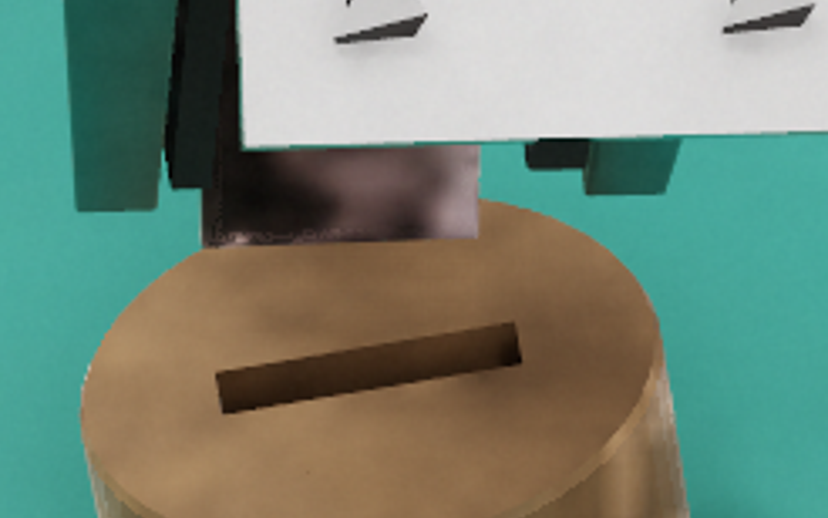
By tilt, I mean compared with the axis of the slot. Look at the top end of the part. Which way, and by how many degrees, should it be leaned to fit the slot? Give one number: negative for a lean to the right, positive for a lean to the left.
+9°
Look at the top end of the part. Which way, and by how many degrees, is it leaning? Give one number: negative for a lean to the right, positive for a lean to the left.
-9°
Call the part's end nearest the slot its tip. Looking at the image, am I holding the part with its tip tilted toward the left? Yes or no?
Yes
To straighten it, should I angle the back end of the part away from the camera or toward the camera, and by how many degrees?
Toward the camera, 7 degrees
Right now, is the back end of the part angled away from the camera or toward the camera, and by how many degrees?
Away from the camera, 7 degrees
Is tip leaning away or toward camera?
toward
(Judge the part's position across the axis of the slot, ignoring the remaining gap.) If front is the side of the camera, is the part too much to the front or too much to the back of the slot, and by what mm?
Too much to the back, 5.2 mm.
